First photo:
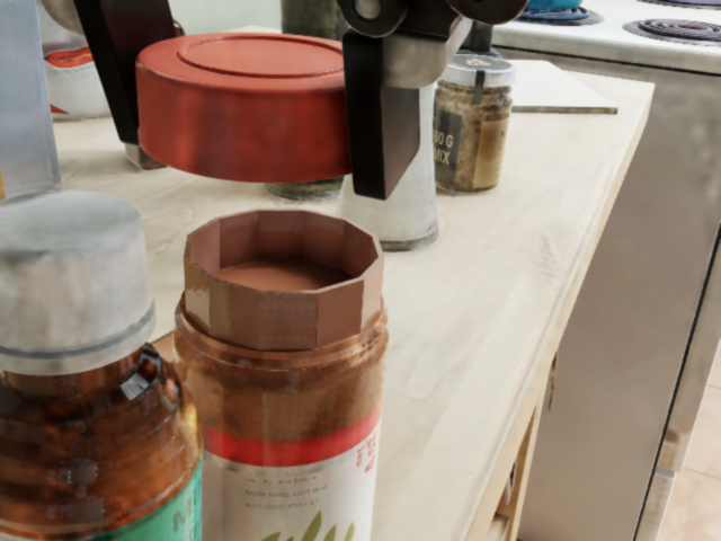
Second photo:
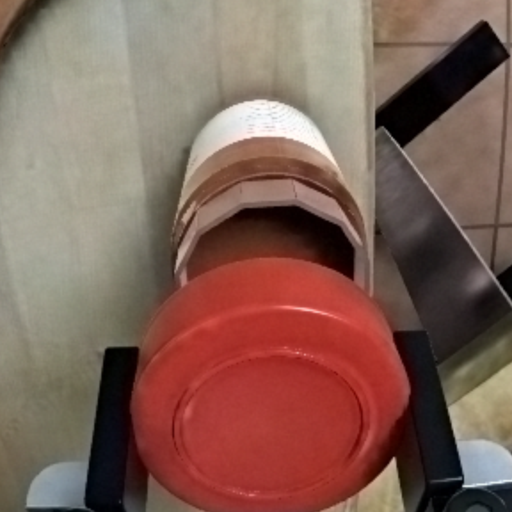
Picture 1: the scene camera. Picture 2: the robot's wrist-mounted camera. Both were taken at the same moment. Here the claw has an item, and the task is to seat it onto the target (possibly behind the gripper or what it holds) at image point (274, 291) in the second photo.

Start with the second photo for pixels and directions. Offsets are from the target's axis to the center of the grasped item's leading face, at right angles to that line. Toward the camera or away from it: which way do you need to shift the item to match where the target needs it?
Toward
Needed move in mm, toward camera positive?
4.4 mm
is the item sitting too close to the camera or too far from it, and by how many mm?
too far from the camera, 4.4 mm
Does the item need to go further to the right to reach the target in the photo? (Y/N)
Y
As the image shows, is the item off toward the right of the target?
No
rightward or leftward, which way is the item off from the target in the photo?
leftward
